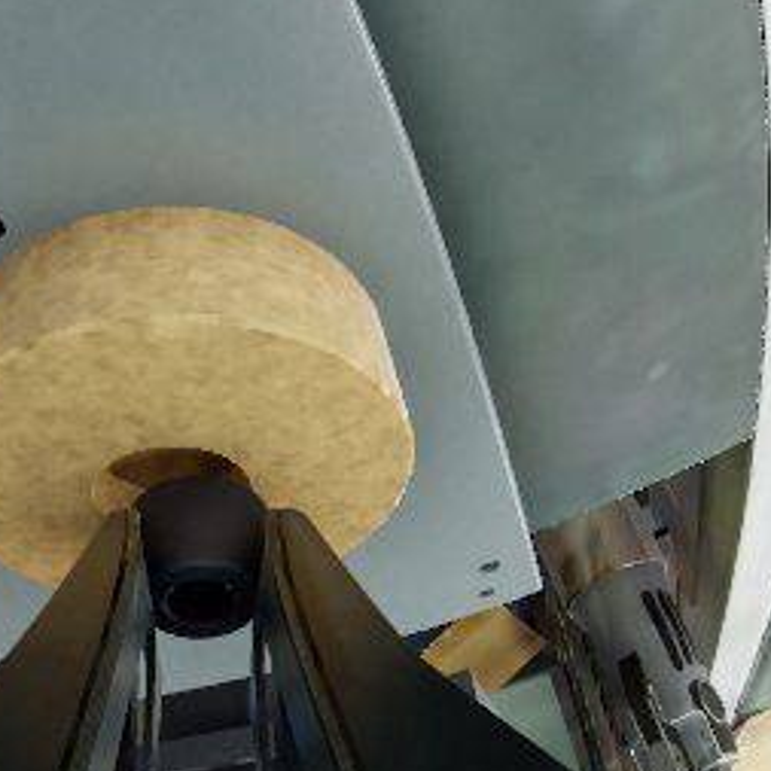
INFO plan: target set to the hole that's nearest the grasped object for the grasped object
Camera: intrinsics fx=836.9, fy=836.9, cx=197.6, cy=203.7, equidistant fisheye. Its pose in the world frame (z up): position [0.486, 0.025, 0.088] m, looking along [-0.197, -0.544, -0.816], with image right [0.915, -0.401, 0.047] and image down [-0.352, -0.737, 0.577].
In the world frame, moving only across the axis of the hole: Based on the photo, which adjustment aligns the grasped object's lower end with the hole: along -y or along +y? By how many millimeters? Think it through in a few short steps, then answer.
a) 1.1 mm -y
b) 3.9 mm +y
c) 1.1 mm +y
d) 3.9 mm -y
Move right ≈ -3.0 mm, along [0.92, -0.39, 0.00]
Move farther from the camera ≈ -3.0 mm, along [-0.39, -0.92, 0.00]
y: -3.0 × -0.39 + -3.0 × -0.92 = 3.9 mm
So: b

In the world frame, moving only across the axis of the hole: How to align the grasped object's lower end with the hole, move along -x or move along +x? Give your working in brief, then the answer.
Move right ≈ -3.0 mm, along [0.92, -0.39, 0.00]
Move farther from the camera ≈ -3.0 mm, along [-0.39, -0.92, 0.00]
x: -3.0 × 0.92 + -3.0 × -0.39 = -1.6 mm
So: -x

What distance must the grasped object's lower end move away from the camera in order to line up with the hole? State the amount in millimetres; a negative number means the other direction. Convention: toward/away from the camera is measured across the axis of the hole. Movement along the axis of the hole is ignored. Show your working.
Leading end at (197,527), hole at (171,495)
Gap along the axis ≈ 3.1 mm
Pushed straight in, it lands at (196,507)
Its miss has a component of 13.4 px farther from the camera
Scale that way ≈ 4.46 px/mm
Offset = 13.4 / 4.46 = 3.0 mm
So: -3.0

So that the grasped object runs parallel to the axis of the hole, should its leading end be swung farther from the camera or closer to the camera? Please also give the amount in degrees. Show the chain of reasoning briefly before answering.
If it were straight, the grasped object would be seen about 57° from end-on
It's seen about 45° from end-on
Its rear end leans 57 - 45 = 12° closer to the camera, so its leading end points farther from the camera
So: 12° closer

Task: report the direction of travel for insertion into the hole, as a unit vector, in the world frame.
[0.00, 0.00, -1.00]

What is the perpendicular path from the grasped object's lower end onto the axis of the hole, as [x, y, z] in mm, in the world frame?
[-1.6, 3.9, 0.0]

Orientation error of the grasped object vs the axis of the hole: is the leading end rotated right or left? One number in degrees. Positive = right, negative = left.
+1

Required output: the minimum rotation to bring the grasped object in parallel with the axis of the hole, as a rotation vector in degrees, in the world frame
[12, -4, 0]

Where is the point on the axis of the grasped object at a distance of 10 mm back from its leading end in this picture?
(200,587)

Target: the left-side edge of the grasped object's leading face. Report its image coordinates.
(123,529)

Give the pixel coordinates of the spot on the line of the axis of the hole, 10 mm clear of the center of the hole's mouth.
(174,564)

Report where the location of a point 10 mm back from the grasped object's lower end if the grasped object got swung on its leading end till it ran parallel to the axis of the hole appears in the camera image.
(201,597)

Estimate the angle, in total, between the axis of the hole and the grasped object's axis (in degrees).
13

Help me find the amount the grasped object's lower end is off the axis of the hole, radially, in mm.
4.2
